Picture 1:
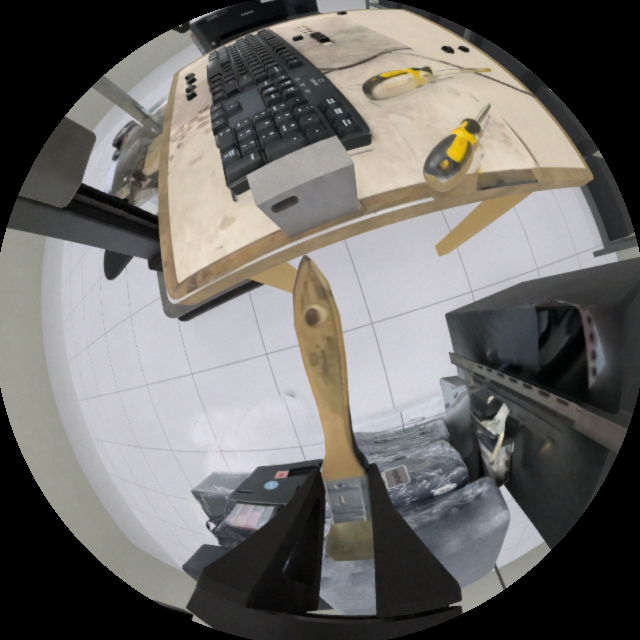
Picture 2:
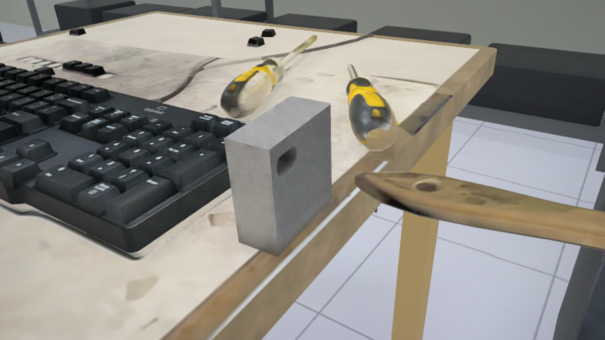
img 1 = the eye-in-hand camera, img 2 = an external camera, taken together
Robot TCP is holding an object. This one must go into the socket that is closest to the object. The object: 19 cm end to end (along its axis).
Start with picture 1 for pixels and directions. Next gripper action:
Swing the object's rear end 9 degrees right and 8 degrees away from the camera, pivoting on its leading end. Then push it straight in.
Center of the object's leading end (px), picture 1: [305, 256]
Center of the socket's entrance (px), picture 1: [284, 204]
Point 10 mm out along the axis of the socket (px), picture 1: [290, 218]
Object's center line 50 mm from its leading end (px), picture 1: [323, 351]
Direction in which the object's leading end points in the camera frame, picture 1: [-0.18, -0.97, 0.18]
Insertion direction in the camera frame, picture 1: [-0.35, -0.94, 0.04]
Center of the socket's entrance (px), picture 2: [287, 161]
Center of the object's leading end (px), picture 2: [356, 179]
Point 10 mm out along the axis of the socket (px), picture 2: [305, 166]
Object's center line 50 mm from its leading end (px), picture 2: [473, 201]
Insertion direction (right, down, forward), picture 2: [-0.86, -0.23, 0.46]
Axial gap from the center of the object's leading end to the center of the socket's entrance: 34.7 mm
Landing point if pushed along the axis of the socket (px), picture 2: [287, 161]
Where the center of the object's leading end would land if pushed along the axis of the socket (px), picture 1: [285, 204]
